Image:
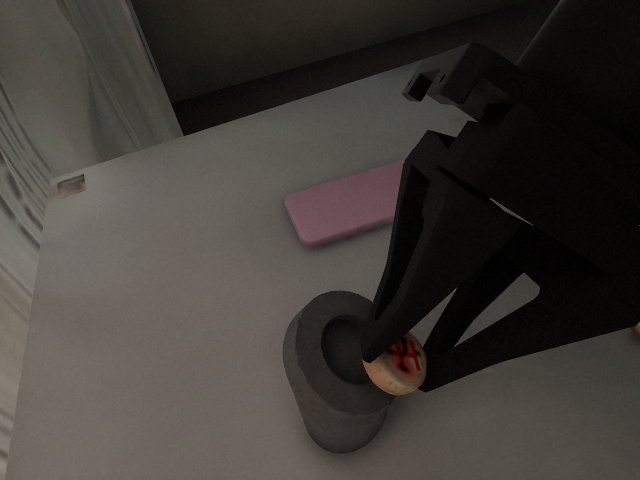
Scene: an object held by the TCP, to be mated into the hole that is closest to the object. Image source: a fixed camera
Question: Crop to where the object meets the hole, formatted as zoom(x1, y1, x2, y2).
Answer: zoom(280, 250, 490, 460)
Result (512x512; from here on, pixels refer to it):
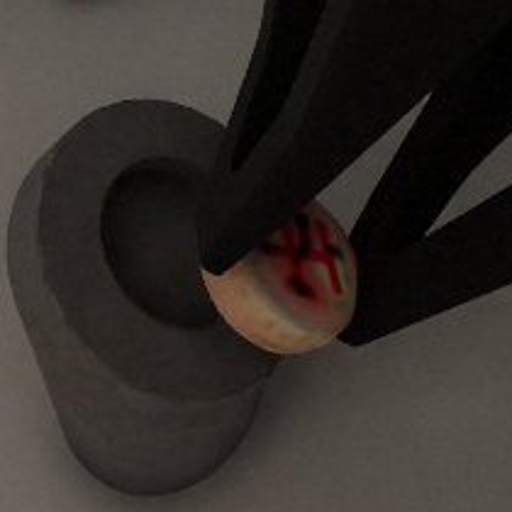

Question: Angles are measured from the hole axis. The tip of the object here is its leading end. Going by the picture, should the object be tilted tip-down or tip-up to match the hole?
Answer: tip-up

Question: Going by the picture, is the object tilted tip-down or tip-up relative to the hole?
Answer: tip-down

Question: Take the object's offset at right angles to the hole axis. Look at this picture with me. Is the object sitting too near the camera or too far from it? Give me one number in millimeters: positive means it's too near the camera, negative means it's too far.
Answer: -3.3 mm

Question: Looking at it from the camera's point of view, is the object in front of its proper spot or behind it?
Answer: behind

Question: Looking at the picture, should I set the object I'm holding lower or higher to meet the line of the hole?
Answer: higher

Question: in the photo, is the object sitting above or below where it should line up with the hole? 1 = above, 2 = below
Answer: 2

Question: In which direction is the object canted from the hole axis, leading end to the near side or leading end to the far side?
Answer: Near side

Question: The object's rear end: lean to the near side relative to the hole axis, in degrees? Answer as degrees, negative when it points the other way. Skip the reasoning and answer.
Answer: -6
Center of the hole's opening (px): [178, 239]
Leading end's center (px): [262, 277]
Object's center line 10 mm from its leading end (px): [298, 252]
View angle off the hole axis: 35°
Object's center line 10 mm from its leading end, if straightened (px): [297, 259]
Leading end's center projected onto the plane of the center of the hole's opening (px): [226, 295]
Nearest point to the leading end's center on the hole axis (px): [212, 218]
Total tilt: 7°
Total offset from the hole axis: 0.0126 m
